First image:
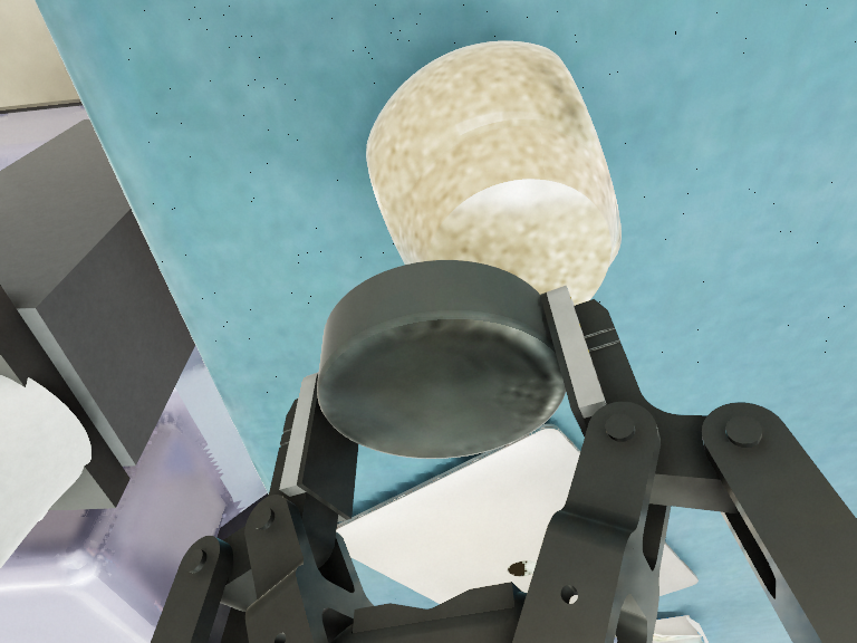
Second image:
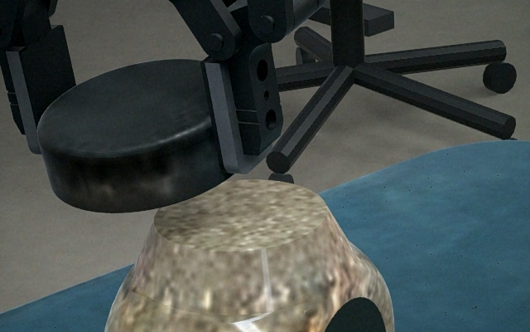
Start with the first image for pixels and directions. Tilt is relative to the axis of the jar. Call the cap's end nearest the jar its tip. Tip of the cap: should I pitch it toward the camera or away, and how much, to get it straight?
Away, 9°
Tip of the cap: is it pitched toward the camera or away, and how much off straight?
Toward, 9°
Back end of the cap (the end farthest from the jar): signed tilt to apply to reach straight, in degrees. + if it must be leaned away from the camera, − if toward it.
-9°
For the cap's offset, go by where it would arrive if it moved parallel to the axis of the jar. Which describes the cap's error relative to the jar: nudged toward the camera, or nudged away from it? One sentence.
It's nudged away from the camera.
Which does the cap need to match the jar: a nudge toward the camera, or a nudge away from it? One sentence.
It needs a nudge toward the camera.
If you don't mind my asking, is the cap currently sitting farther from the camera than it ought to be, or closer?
farther
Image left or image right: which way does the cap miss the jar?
Image left
